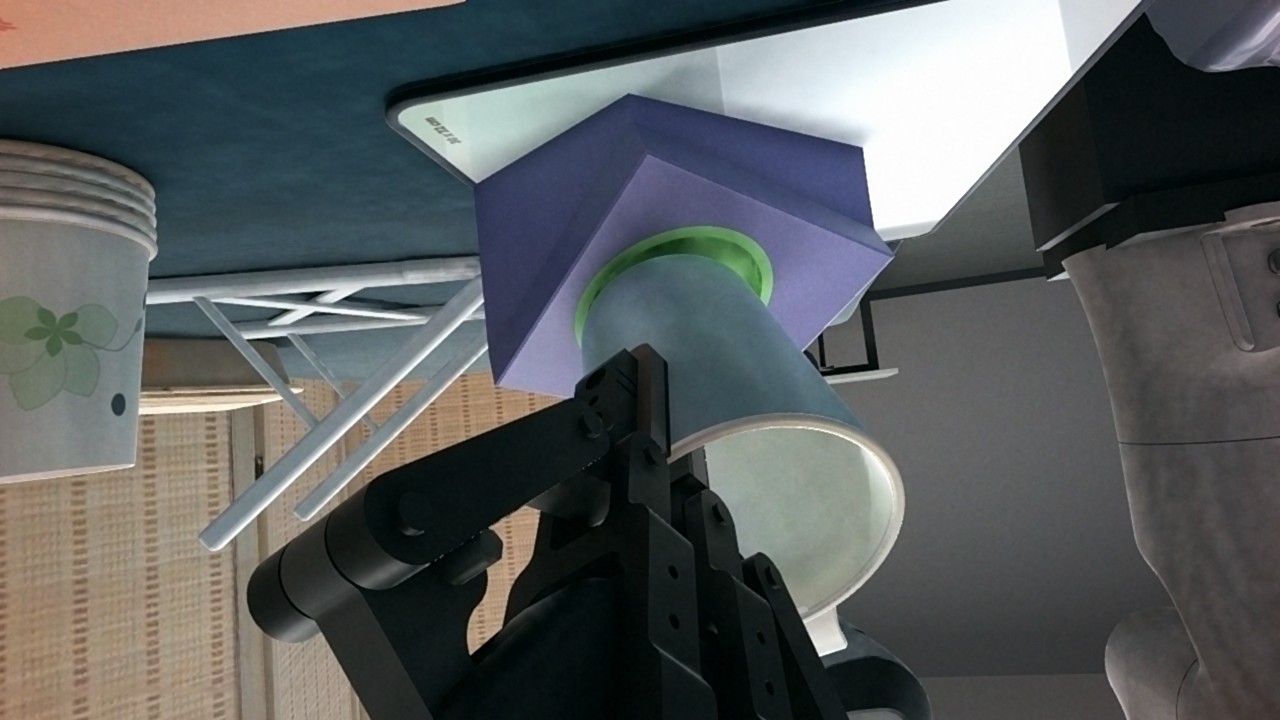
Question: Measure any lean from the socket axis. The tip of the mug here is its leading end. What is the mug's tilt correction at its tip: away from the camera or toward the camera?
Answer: The tip needs 17° toward the camera.

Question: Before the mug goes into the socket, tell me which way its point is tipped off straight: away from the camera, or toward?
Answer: Away

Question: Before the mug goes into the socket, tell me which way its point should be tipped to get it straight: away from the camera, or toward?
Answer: Toward

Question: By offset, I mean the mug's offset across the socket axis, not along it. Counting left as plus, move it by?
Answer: -5 mm

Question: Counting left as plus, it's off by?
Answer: 5 mm

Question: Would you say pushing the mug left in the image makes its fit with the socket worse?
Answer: Yes
